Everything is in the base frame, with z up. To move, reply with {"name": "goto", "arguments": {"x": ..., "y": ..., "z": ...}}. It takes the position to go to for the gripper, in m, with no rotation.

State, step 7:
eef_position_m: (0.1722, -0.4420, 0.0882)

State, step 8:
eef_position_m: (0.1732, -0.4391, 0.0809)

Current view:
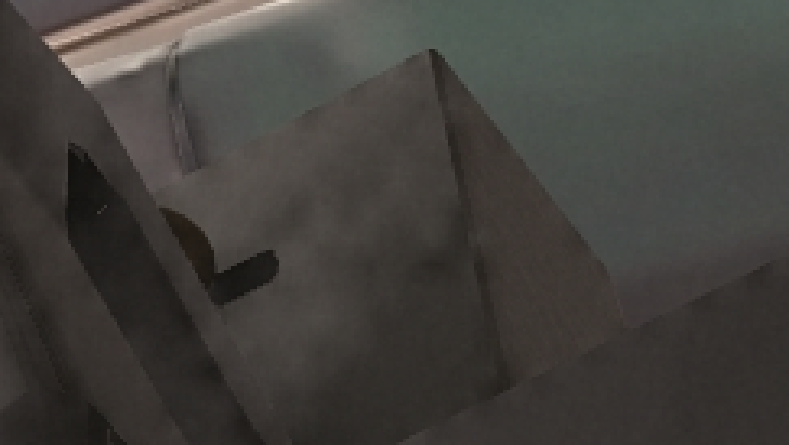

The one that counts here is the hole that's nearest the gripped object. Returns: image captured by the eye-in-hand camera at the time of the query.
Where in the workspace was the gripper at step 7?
(0.1722, -0.4420, 0.0882)
